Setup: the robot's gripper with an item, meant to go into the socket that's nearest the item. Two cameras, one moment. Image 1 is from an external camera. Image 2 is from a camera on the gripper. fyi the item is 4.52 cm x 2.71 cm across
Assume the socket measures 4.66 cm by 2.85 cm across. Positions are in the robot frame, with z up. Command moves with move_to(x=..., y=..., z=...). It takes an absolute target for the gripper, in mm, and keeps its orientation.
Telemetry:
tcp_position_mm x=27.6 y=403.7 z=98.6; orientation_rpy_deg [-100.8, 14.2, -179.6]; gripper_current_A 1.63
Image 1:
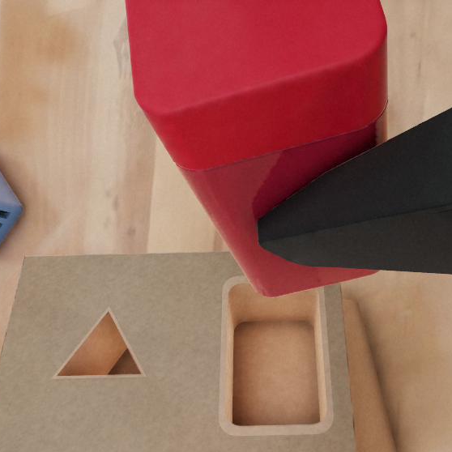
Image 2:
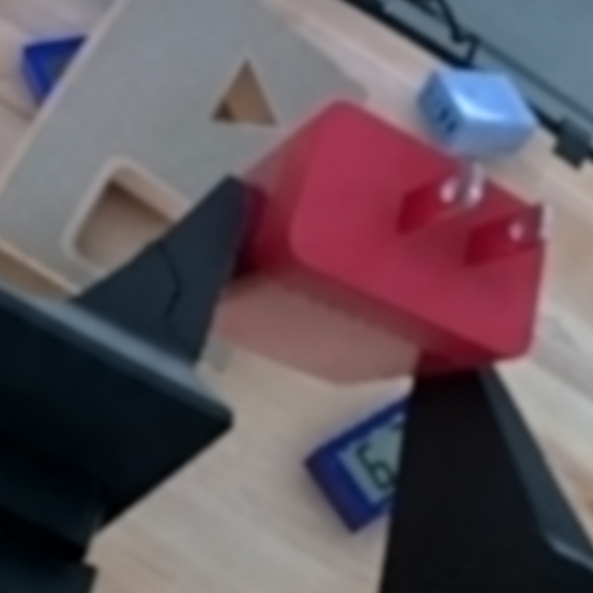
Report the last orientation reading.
[-100.8, 14.2, -179.6]

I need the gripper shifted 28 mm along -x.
move_to(x=-0.4, y=403.7, z=98.6)
